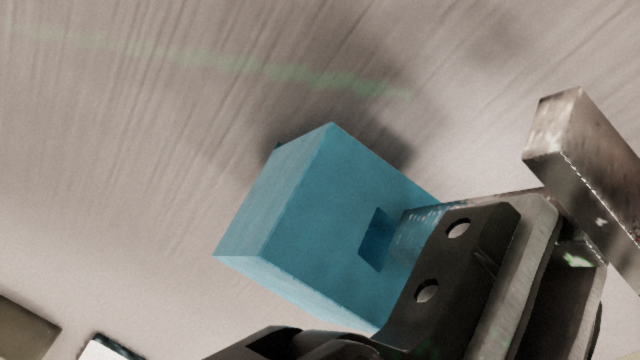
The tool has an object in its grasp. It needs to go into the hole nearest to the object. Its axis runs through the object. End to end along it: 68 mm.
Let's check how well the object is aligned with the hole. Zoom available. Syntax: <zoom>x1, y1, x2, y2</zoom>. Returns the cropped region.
<zoom>330, 210, 440, 320</zoom>
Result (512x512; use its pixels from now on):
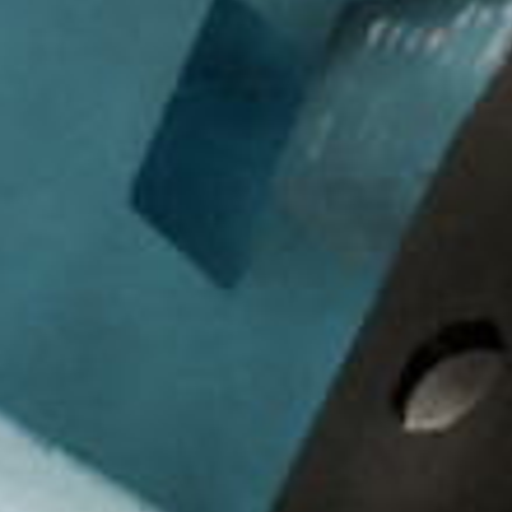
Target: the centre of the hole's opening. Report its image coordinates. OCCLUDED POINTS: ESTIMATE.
(226, 138)
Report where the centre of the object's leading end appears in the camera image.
(345, 135)
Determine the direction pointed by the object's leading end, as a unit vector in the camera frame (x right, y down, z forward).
[-0.50, 0.14, 0.86]
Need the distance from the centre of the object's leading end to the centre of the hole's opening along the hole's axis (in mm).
5.1 mm
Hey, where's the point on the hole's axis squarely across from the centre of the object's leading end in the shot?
(272, 136)
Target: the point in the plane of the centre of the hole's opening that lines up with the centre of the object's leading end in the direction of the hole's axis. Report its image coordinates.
(297, 137)
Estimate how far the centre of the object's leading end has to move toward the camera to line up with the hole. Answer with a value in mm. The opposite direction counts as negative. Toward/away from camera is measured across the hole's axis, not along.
5.1
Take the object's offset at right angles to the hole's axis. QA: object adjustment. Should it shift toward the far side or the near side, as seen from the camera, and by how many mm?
Near side, 5.1 mm
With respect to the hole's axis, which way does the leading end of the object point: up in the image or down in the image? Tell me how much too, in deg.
down, 1°
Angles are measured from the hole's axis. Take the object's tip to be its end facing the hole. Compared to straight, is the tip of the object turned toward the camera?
Yes
